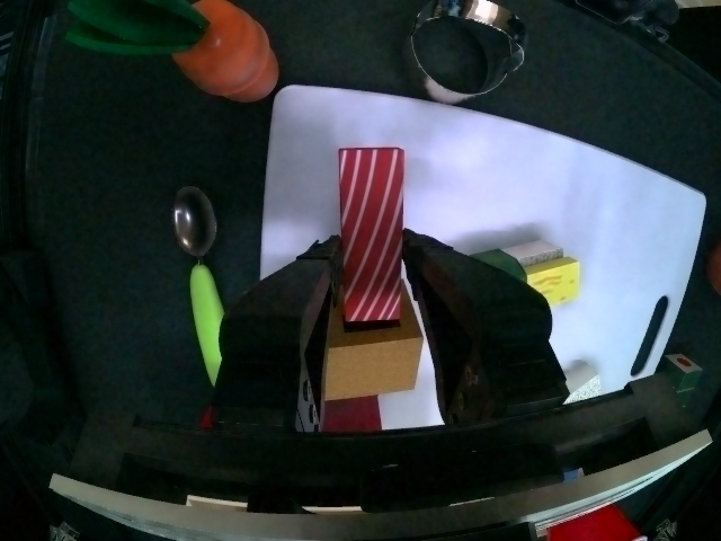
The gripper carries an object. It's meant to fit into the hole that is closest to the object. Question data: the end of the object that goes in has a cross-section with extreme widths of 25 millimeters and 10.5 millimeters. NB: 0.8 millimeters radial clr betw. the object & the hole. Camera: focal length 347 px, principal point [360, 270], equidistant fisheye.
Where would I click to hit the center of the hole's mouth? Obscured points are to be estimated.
[370, 320]
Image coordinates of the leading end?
[371, 315]
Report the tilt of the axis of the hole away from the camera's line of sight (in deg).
43 degrees
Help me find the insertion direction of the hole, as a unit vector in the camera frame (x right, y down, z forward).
[0.02, 0.78, 0.63]
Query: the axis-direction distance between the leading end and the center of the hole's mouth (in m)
0.0027 m
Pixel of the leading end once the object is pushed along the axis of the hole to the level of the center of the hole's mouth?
[371, 319]
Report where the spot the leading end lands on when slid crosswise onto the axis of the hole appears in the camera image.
[371, 316]
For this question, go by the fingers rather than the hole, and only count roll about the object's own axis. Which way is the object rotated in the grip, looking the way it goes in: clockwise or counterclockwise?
counterclockwise
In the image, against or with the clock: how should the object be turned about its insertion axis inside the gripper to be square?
with the clock
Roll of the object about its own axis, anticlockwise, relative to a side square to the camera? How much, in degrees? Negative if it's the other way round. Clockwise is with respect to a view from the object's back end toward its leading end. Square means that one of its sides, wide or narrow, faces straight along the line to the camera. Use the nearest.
8
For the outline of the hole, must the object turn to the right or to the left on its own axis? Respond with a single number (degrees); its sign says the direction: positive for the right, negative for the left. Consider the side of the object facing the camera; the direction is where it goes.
1
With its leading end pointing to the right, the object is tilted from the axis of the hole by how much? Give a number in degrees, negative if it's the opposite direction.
0
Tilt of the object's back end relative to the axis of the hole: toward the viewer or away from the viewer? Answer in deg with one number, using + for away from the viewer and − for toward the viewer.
14
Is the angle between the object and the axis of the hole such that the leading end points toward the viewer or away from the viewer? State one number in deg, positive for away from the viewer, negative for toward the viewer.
-14
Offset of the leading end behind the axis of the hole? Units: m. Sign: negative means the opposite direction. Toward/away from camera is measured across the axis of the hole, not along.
0.0009
